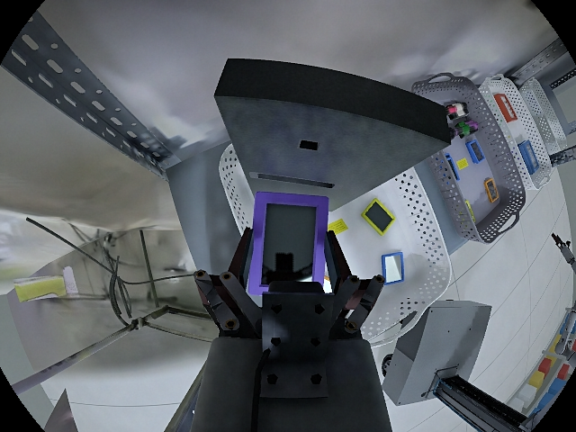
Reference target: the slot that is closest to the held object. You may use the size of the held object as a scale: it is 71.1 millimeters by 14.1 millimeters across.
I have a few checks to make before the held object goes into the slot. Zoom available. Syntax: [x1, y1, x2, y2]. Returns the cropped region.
[210, 110, 400, 300]
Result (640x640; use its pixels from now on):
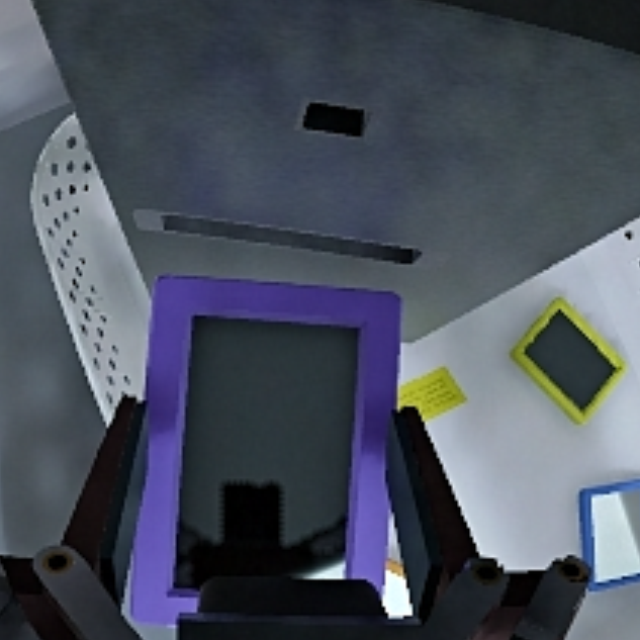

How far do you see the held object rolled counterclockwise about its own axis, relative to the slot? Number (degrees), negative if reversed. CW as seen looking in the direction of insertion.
2

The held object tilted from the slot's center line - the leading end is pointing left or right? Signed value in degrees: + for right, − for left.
-3

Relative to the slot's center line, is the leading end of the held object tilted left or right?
left

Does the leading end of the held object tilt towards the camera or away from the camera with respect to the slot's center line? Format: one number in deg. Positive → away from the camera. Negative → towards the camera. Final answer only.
-1

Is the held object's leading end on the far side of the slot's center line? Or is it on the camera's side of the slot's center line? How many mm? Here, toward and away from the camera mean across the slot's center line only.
Hard to tell from this view: probably between 0.0 mm and 13.0 mm to the far side. I'd look again from closer, or from another side.

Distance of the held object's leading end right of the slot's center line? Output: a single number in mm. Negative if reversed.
-2.1

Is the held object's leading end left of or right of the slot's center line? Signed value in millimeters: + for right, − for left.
-2.1
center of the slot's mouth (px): (291, 239)
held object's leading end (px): (278, 285)
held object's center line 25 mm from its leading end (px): (272, 371)
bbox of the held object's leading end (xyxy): [154, 270, 404, 299]
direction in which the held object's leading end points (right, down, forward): [0.07, -0.99, 0.11]
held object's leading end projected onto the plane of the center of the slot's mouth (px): (283, 246)
